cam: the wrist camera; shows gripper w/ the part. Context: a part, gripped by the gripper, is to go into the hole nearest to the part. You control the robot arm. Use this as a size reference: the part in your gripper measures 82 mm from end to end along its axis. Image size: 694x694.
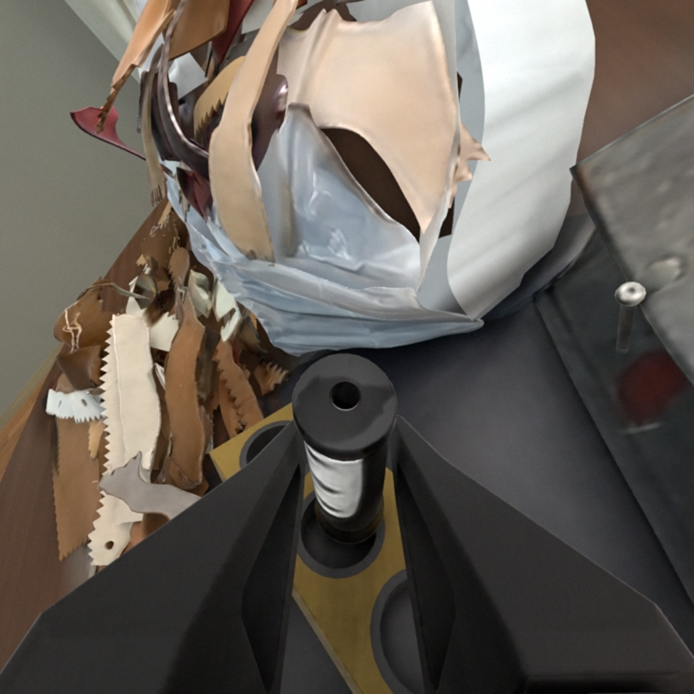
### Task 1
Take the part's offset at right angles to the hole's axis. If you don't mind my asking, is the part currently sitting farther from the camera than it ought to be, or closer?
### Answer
farther

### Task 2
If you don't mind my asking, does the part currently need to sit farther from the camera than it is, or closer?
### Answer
closer

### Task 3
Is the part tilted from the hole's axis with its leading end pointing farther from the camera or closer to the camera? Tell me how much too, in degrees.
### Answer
Farther, 8°

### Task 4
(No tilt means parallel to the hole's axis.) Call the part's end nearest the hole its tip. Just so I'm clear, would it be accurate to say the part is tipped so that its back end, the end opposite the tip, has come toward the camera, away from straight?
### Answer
Yes

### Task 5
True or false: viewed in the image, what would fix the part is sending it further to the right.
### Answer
False

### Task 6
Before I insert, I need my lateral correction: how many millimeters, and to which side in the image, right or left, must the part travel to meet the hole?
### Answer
4.7 mm, left

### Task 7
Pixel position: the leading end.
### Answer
(349, 506)

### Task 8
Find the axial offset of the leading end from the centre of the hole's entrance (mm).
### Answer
2.2 mm

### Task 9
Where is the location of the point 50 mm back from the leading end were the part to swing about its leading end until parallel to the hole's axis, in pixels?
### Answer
(347, 434)

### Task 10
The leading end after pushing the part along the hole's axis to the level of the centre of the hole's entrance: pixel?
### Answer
(349, 508)
